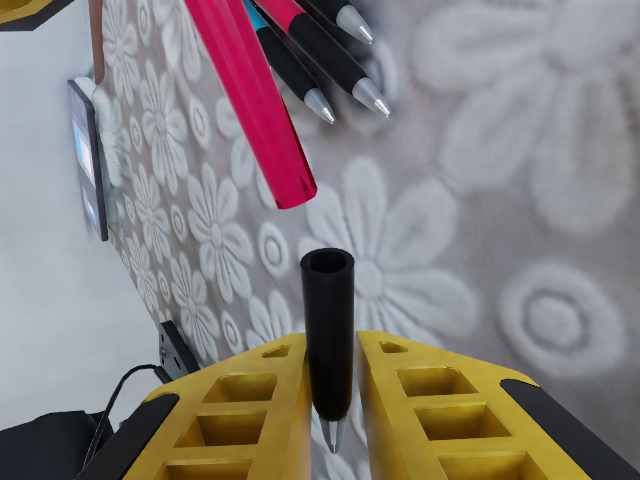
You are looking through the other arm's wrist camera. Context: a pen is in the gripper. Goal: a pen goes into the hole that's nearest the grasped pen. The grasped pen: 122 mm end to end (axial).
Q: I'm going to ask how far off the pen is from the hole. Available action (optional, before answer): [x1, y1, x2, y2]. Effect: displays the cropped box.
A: [60, 0, 440, 380]
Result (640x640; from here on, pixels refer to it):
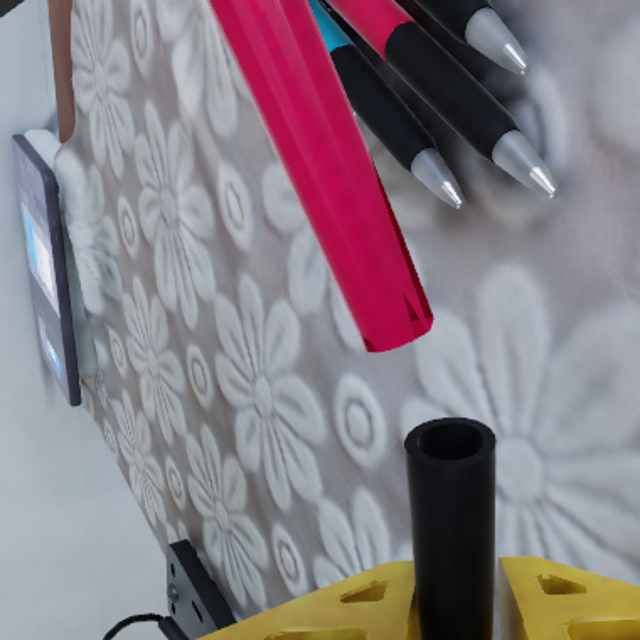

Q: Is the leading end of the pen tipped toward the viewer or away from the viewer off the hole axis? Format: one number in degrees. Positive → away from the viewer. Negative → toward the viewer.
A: -7

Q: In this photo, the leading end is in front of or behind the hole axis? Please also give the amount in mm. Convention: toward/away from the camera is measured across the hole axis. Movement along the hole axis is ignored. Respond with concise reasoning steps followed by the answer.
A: Leading end at (401, 335), hole at (451, 440)
Gap along the axis ≈ 13.9 mm
Pushed straight in, it lands at (409, 455)
Its miss has a component of 12.9 px toward the viewer
Scale that way ≈ 4.9 px/mm
Offset = 12.9 / 4.9 = 2.6 mm
Answer: In front, 2.6 mm

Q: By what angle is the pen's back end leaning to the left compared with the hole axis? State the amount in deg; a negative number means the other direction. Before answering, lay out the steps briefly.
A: Leading end at (401, 335)
20 mm back along its center line: (313, 127)
If it were straight, that would be at (387, 112)
The difference has a component of 76.7 px to the left
At about 11.8 px/mm, that's 76.7 / 11.8 = 6.5 mm
Its back end leans asin(6.5 / 20) = 19° that way, so its leading end points to the right
Answer: 19

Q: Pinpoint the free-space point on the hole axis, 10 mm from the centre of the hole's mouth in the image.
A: (448, 358)

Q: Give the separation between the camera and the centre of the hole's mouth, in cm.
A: 7.5 cm

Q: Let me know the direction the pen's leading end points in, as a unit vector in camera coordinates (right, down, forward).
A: [0.36, 0.86, 0.35]
